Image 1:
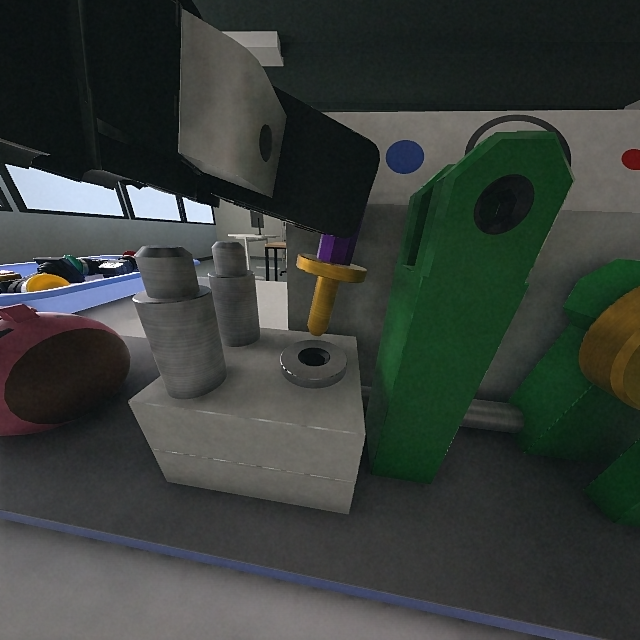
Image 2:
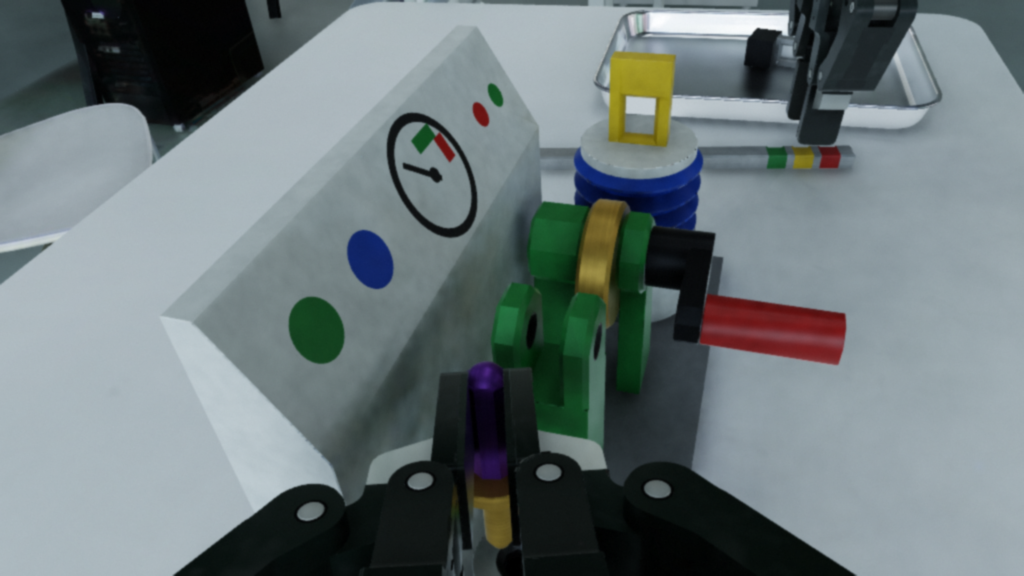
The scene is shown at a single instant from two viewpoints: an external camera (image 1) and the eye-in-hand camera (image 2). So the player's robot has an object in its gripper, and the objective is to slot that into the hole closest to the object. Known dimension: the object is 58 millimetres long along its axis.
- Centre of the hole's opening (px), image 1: (314, 356)
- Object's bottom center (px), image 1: (315, 333)
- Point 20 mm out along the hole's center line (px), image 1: (315, 308)
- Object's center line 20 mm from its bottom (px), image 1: (327, 284)
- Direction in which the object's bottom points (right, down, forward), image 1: [-0.22, 0.90, 0.37]
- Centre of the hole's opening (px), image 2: (518, 560)
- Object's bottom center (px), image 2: (501, 542)
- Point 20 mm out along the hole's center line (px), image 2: (514, 519)
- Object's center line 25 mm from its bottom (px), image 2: (494, 472)
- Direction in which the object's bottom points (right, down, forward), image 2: [0.06, 0.88, 0.48]
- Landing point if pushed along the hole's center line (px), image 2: (503, 557)
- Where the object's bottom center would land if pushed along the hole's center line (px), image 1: (315, 349)

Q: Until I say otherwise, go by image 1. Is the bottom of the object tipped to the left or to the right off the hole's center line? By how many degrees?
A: 10° left

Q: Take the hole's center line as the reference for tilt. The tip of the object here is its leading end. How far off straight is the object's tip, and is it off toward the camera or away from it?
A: 2°, toward the camera

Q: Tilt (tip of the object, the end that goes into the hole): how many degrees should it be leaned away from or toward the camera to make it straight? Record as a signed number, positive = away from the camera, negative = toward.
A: 2°

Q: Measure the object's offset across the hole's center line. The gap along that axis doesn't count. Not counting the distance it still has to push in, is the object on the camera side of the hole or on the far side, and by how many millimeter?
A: On the far side, 4 mm.

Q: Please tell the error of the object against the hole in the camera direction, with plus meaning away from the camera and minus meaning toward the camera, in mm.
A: +4 mm

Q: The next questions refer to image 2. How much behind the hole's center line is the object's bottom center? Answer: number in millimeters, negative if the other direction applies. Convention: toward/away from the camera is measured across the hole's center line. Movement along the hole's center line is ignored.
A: 2

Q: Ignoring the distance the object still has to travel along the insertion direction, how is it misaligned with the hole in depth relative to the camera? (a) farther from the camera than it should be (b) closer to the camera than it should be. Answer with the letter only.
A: a

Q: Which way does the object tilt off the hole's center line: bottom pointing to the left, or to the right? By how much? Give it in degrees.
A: 1° left
